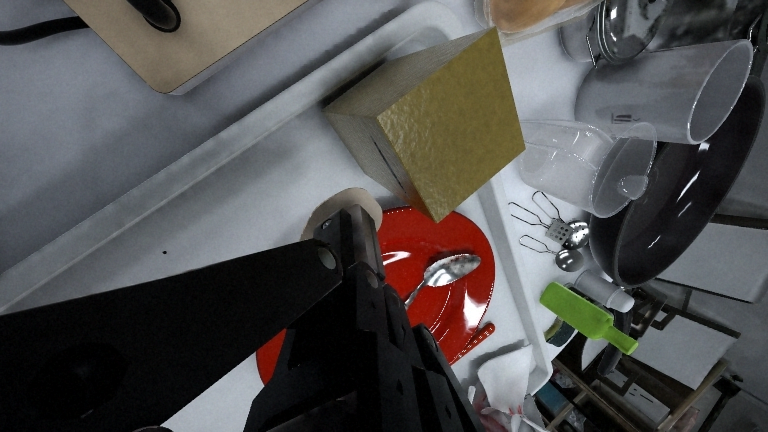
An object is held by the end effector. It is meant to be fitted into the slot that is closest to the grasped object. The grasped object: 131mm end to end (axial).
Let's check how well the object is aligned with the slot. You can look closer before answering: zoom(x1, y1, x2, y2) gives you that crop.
zoom(330, 120, 460, 250)
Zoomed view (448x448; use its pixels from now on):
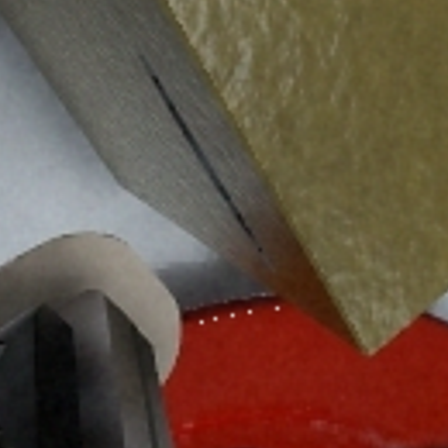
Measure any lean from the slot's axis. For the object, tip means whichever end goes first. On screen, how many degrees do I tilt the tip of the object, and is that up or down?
4°, down
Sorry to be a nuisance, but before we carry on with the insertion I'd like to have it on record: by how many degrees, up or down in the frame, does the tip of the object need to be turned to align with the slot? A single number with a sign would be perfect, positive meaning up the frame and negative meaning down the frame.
-4°
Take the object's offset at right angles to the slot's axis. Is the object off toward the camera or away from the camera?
toward the camera
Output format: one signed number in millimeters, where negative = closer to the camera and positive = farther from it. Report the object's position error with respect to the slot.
-7.2
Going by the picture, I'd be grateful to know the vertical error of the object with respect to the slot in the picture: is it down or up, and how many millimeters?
Down, 5.8 mm
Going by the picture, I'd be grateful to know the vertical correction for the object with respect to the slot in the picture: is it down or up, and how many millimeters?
Up, 5.8 mm
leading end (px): [151, 271]
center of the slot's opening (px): [209, 170]
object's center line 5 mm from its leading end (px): [124, 297]
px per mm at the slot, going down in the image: 7.1
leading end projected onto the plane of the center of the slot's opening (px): [244, 196]
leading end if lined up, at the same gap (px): [120, 241]
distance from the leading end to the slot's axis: 9.3 mm
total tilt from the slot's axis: 4°
